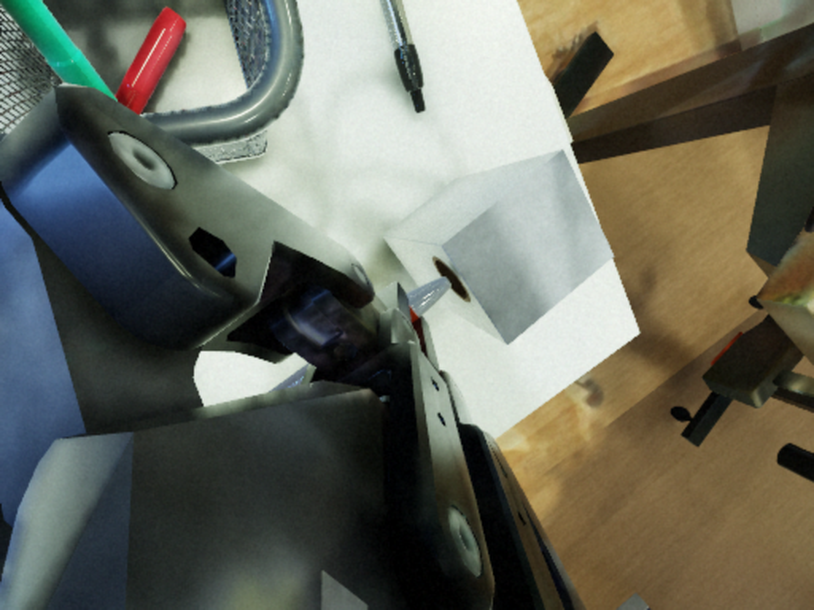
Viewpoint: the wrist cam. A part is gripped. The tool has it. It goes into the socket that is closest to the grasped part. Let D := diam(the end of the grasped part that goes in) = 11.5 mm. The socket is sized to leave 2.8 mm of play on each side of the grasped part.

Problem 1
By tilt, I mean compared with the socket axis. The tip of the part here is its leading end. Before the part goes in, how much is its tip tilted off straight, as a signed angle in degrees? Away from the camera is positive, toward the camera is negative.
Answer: -11°
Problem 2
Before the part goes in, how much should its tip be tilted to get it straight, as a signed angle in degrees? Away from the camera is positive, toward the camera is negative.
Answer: +11°
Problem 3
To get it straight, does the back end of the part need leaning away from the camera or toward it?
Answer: Toward the camera
